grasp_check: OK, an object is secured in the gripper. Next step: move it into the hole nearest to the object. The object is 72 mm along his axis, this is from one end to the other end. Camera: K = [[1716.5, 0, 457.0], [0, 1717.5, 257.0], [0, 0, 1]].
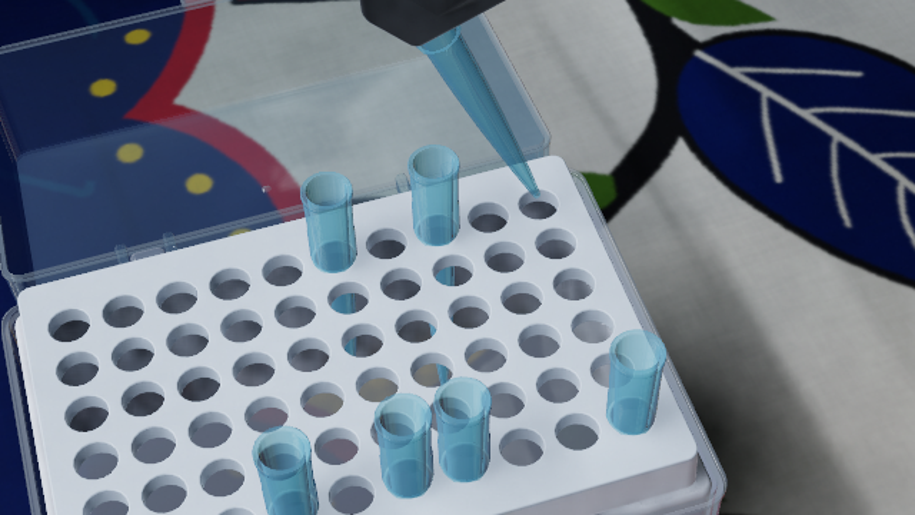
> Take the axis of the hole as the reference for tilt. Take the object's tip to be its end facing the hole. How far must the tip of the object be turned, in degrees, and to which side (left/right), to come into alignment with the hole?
19 degrees, left

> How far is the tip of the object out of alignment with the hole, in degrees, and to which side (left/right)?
19 degrees, right

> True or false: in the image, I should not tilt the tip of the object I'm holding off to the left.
False

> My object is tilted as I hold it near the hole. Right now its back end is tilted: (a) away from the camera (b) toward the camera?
b

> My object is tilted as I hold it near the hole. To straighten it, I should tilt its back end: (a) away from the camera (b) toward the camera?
a

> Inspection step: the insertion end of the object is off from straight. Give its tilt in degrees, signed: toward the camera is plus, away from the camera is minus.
-6°
